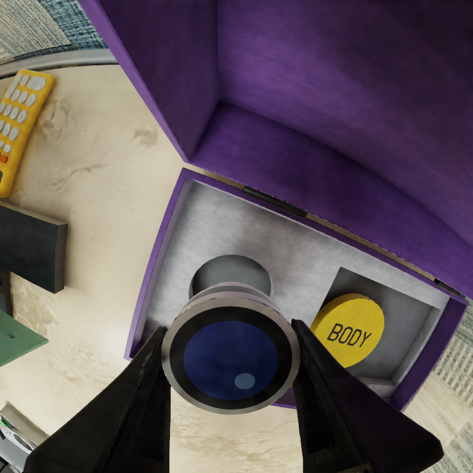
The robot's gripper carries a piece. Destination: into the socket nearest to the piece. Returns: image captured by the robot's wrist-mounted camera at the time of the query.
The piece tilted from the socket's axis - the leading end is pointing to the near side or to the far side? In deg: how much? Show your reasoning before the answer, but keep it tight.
If it were straight, the piece would be seen about 29° from end-on
It's seen about 20° from end-on
Its rear end leans 29 - 20 = 9° to the near side, so its leading end points to the far side
=> far side, 9°
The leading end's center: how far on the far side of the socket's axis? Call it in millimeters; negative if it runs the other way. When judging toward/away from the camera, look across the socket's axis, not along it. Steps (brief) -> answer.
Leading end at (231, 323), socket at (231, 296)
Gap along the axis ≈ 28.2 mm
Pushed straight in, it lands at (231, 303)
Its miss has a component of 7.1 px to the far side
Scale that way ≈ 1.36 px/mm
Offset = 7.1 / 1.36 = 5.2 mm
=> 5.2
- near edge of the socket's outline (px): (231, 254)
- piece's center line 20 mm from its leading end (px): (231, 337)
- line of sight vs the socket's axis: 22°
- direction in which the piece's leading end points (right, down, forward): [-0.01, 0.02, 1.00]
